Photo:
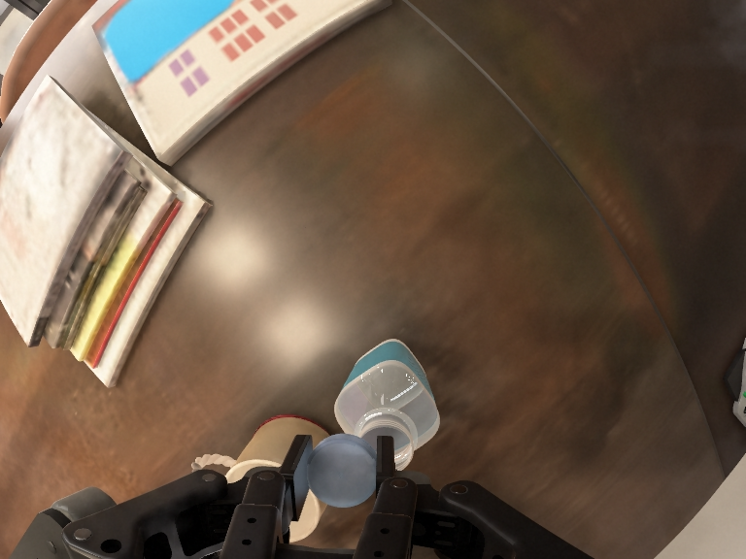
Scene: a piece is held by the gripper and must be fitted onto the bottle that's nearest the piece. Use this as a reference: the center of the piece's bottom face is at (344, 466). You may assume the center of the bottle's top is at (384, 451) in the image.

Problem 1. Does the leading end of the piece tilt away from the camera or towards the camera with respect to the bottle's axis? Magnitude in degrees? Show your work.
Leading end at (344, 466)
10 mm back along its center line: (342, 471)
If it were straight, that would be at (341, 476)
The difference has a component of 5.1 px towards the camera
At about 1.98 px/mm, that's 5.1 / 1.98 = 2.6 mm
Its rear end leans asin(2.6 / 10) = 15° that way, so its leading end points away from the camera
Answer: Away, 15°

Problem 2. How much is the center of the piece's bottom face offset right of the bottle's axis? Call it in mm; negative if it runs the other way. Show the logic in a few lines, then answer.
Leading end at (344, 466), bottle at (384, 451)
Gap along the axis ≈ 8.5 mm
Pushed straight on, it lands at (346, 458)
Its miss has a component of 35.6 px left
Scale that way ≈ 2.17 px/mm
Offset = 35.6 / 2.17 = 16.4 mm
Answer: -16.4

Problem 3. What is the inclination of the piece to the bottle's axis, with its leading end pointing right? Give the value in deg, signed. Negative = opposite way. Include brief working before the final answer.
Leading end at (344, 466)
10 mm back along its center line: (342, 471)
If it were straight, that would be at (341, 476)
The difference has a component of 0.3 px right
At about 2.39 px/mm, that's 0.3 / 2.39 = 0.1 mm
Its rear end leans asin(0.1 / 10) = 1° that way, so its leading end points left
Answer: -1

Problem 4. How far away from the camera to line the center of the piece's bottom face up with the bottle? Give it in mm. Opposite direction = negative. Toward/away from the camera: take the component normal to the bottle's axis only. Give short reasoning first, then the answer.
Leading end at (344, 466), bottle at (384, 451)
Gap along the axis ≈ 8.5 mm
Pushed straight on, it lands at (346, 458)
Its miss has a component of 13.6 px away from the camera
Scale that way ≈ 1.87 px/mm
Offset = 13.6 / 1.87 = 7.3 mm
Answer: -7.3
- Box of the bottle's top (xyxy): [355, 424, 413, 475]
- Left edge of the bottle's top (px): (355, 446)
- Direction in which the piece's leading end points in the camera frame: [0.00, 0.27, 0.96]
